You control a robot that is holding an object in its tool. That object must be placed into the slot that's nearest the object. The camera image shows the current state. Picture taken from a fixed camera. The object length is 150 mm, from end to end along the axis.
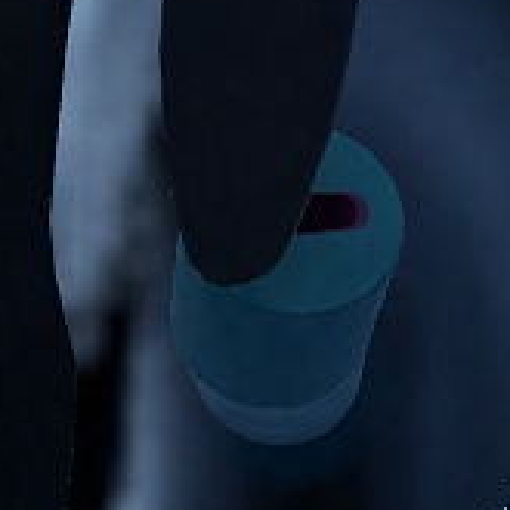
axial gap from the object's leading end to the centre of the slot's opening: 10.3 mm
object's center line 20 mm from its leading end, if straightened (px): [257, 149]
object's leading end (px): [235, 271]
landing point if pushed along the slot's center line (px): [225, 324]
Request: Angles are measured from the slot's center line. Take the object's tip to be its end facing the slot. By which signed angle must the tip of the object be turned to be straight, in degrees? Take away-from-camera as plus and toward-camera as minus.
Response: +3°
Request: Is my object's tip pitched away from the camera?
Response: No.
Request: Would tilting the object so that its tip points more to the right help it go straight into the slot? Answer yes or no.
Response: no
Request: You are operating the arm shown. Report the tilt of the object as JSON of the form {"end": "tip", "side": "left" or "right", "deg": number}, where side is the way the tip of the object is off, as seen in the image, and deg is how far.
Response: {"end": "tip", "side": "right", "deg": 3}
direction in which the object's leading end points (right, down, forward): [-0.19, 0.48, 0.86]
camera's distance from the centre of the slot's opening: 16.1 cm
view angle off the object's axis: 30°
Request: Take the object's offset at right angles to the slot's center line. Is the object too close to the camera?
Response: Yes.
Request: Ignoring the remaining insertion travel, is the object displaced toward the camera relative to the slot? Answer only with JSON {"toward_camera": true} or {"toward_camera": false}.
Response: {"toward_camera": true}
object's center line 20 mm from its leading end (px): [246, 134]
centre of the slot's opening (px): [295, 214]
